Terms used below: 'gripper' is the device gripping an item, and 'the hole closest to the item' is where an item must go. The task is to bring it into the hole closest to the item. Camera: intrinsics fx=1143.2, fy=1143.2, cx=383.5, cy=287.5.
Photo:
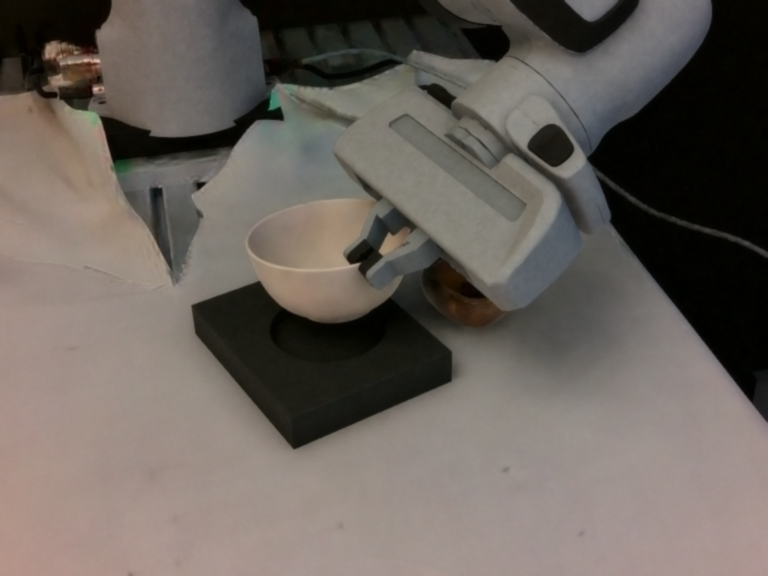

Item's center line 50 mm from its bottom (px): (330, 242)
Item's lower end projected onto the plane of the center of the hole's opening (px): (338, 317)
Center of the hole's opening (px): (328, 326)
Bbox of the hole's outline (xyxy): [270, 293, 386, 362]

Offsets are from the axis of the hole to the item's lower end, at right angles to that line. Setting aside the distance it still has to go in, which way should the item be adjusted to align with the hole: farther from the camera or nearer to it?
Nearer
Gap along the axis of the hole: 10.6 mm
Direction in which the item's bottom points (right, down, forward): [0.08, 0.88, 0.46]
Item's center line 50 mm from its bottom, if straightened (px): (334, 246)

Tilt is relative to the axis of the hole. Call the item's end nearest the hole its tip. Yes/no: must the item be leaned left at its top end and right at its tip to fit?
no
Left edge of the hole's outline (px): (269, 330)

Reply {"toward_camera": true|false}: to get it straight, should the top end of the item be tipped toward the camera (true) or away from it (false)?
{"toward_camera": true}
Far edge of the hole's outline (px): (326, 293)
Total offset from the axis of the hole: 13.4 mm
